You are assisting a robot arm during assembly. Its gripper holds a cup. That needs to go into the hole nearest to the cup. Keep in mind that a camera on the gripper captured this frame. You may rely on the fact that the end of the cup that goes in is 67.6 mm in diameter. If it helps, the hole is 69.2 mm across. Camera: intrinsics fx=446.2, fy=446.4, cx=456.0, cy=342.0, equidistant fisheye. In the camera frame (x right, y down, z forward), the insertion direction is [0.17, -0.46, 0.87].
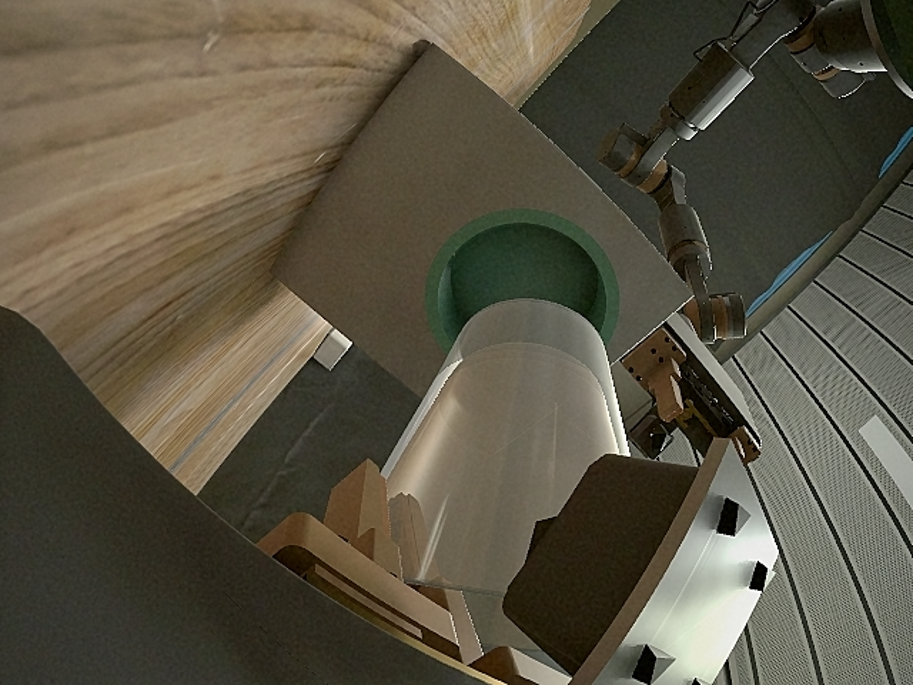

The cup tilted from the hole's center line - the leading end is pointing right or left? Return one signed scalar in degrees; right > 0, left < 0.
3
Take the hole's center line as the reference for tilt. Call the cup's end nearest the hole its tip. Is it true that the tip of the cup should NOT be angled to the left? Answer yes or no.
no
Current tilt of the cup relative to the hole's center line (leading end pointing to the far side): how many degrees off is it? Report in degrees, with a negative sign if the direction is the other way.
-17
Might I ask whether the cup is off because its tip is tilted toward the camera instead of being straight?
Yes
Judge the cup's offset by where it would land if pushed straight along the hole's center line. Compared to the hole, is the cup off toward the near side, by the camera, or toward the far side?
Toward the far side, 16.2 mm.
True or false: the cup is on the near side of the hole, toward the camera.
False
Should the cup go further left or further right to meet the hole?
left
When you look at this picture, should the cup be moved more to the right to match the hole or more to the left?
left
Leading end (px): (531, 354)
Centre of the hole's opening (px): (521, 306)
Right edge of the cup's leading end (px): (603, 362)
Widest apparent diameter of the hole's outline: 169 px
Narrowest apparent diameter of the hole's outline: 155 px
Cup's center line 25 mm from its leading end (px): (524, 403)
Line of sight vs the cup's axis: 46°
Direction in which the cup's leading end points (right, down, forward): [0.21, -0.70, 0.69]
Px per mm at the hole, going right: 2.5
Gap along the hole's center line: 9.5 mm
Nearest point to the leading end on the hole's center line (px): (520, 316)
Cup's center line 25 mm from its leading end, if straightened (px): (529, 388)
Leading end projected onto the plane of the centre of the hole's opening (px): (531, 343)
